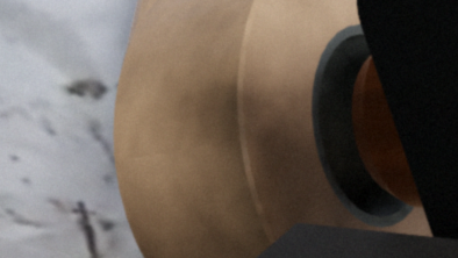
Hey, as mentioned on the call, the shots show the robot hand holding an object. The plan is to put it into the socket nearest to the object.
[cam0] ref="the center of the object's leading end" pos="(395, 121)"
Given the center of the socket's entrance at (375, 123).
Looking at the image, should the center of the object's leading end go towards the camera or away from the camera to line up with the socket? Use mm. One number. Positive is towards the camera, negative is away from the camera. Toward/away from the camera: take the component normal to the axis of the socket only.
-3.9

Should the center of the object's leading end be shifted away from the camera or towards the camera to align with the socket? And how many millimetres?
Away, 3.9 mm

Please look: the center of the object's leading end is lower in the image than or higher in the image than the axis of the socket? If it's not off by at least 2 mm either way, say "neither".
neither

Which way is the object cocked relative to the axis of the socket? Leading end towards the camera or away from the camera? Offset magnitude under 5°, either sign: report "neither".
neither

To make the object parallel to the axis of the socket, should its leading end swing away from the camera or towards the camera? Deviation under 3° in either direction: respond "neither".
neither

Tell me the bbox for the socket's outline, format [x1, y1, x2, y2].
[318, 34, 424, 216]

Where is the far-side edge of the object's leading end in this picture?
(435, 114)

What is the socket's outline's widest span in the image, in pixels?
184 px

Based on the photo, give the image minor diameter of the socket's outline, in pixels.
103 px

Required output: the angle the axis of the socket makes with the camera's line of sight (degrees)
56°

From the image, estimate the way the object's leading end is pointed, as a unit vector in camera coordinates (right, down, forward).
[-0.83, 0.19, 0.53]

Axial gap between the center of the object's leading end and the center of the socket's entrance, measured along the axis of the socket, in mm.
7.8 mm

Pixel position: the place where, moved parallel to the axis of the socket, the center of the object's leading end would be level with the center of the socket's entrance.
(365, 126)

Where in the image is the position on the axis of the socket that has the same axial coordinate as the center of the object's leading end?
(405, 118)
